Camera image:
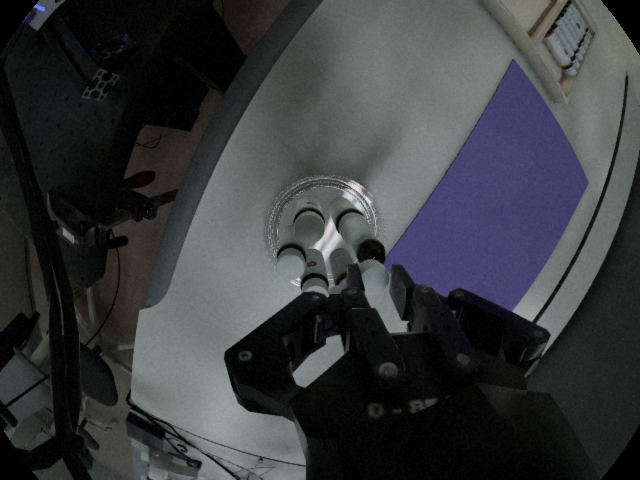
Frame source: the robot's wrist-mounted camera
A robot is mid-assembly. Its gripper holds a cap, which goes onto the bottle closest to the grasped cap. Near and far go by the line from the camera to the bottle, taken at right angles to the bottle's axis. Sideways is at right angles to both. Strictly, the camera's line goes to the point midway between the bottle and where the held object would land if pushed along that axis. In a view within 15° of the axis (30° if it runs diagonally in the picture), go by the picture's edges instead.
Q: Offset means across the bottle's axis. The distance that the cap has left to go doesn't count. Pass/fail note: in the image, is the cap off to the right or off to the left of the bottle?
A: Off to the left
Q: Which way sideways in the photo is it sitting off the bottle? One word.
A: left
